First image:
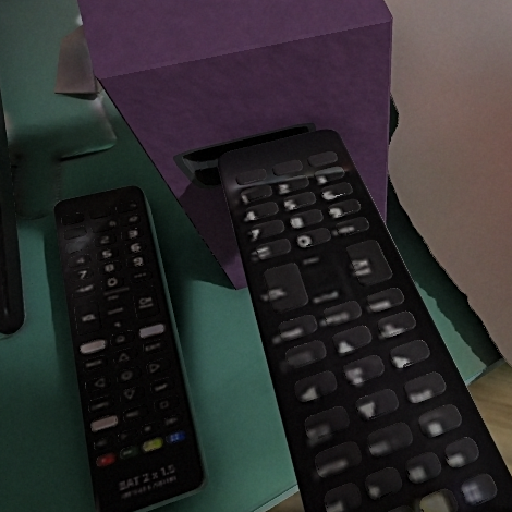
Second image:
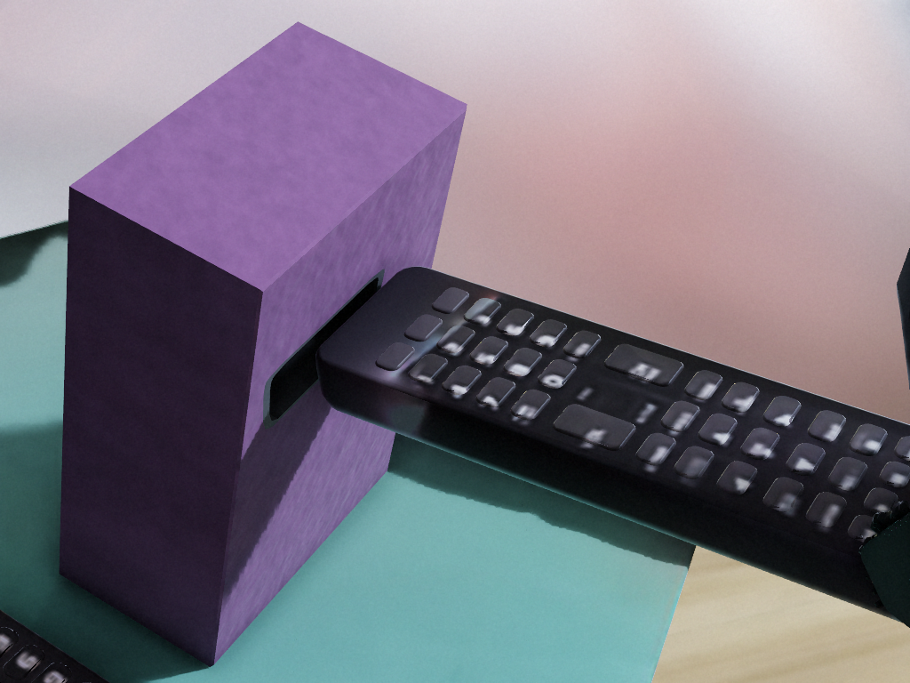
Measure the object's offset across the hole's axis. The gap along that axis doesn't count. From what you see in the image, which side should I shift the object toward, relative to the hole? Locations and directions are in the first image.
The left

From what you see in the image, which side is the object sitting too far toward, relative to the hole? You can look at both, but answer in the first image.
The right

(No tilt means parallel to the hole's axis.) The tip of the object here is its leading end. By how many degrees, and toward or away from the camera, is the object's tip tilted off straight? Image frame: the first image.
12 degrees, away from the camera.

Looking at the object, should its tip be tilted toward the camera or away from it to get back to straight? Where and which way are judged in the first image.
toward
